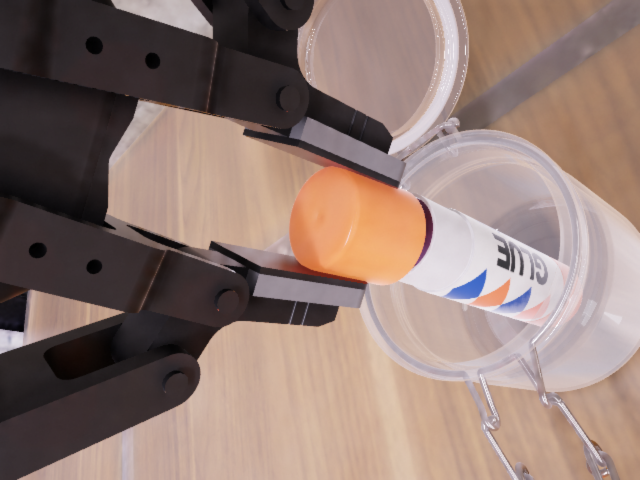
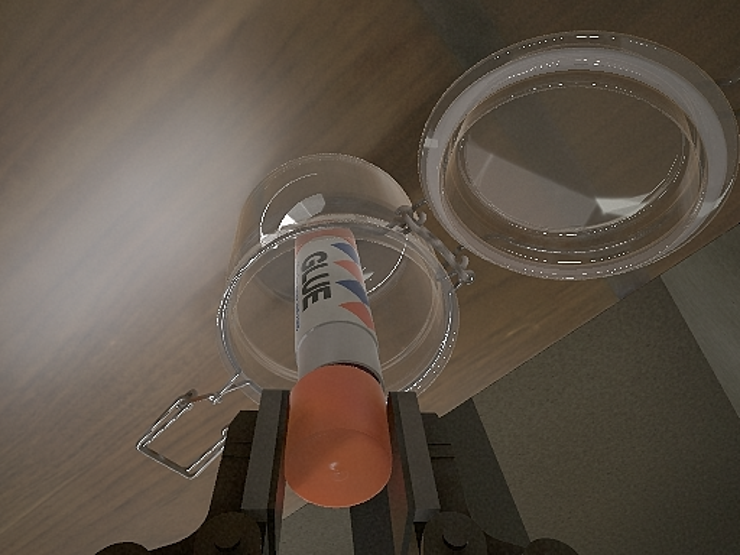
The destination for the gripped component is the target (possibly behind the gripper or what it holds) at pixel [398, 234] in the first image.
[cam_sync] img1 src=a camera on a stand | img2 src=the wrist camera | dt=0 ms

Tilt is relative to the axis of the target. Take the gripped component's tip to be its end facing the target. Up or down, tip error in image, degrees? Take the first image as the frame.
Up 4°
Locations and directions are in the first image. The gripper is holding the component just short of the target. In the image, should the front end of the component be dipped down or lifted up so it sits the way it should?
down
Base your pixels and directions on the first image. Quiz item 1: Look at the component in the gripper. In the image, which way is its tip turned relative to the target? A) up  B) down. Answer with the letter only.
A
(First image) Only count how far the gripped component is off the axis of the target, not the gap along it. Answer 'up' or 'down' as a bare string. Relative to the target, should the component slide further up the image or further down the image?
up
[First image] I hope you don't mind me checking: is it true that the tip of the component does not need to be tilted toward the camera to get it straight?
Yes
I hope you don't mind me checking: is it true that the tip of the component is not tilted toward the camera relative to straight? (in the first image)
No
